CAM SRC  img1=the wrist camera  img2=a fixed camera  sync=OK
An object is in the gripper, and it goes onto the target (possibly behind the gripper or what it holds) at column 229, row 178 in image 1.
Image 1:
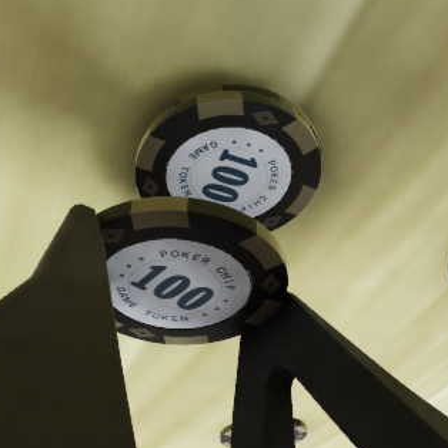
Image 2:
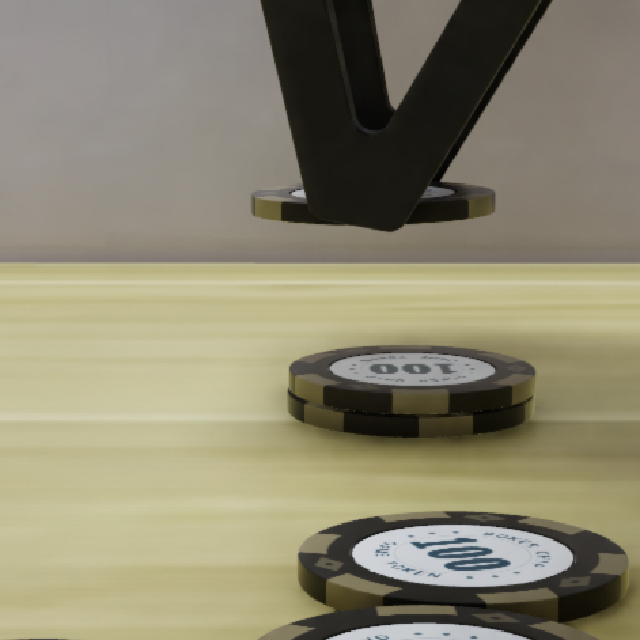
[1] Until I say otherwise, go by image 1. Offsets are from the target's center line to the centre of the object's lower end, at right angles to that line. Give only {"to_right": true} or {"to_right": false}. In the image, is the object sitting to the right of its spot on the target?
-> {"to_right": false}

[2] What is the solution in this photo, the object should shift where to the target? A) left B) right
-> B

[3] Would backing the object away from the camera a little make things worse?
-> Yes

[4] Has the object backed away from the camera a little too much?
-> Yes

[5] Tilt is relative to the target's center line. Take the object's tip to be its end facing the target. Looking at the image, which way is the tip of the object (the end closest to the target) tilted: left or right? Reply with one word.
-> right

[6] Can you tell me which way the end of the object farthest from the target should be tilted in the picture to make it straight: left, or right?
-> Right

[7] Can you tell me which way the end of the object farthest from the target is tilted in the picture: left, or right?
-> Left
